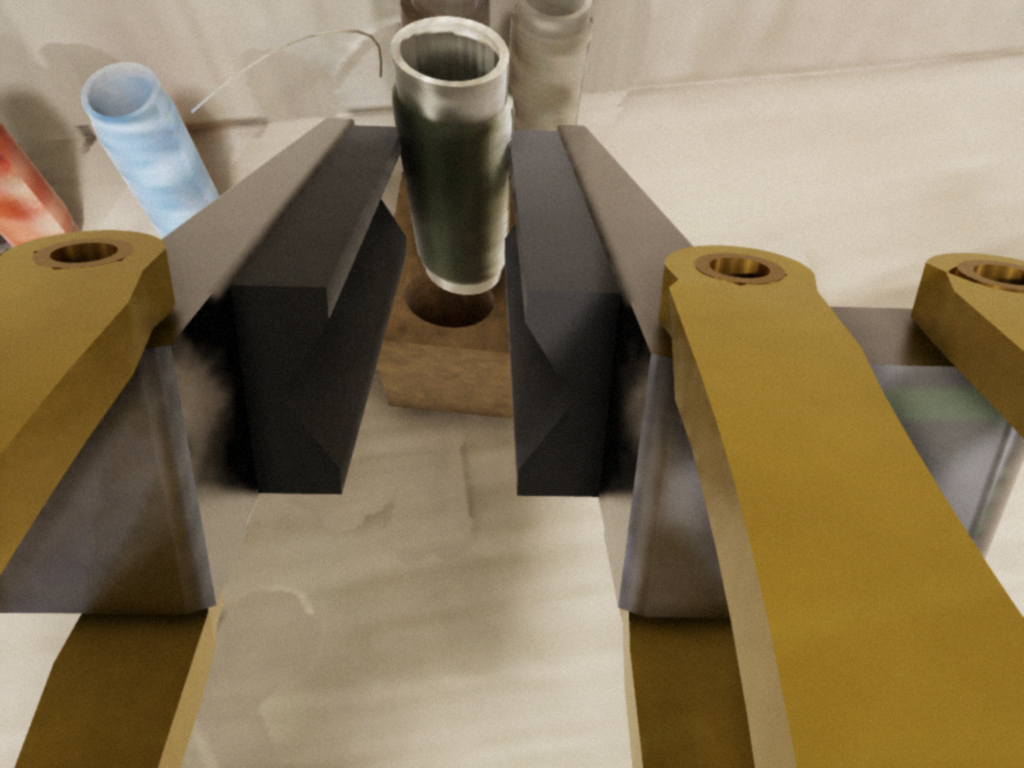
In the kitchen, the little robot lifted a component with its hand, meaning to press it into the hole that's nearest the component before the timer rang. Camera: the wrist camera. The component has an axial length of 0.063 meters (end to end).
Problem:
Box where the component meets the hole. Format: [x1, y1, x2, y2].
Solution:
[230, 0, 630, 400]
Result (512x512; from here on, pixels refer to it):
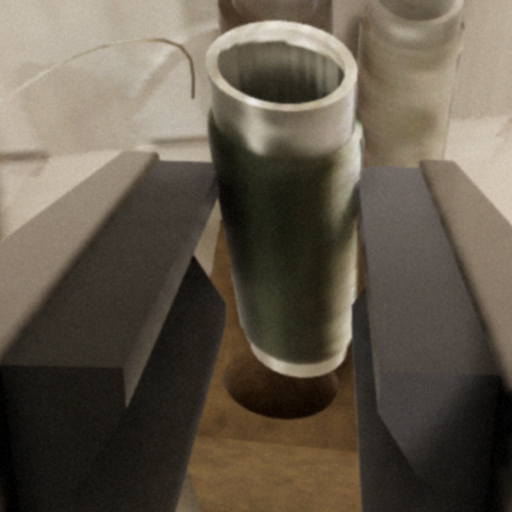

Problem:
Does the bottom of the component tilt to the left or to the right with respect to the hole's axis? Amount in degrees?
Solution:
Right, 1 degree

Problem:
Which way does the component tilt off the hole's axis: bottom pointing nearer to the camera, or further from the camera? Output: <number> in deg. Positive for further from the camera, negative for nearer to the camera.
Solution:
6

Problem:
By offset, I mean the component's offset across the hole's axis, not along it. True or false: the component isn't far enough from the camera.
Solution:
False
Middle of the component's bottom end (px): [298, 343]
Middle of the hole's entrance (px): [280, 380]
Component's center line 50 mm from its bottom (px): [285, 145]
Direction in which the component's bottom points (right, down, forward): [-0.03, 0.30, 0.95]
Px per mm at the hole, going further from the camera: 5.5
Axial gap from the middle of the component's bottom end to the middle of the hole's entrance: 4.2 mm
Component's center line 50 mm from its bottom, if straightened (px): [288, 107]
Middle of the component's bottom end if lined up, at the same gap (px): [279, 367]
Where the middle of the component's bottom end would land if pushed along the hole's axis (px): [299, 357]
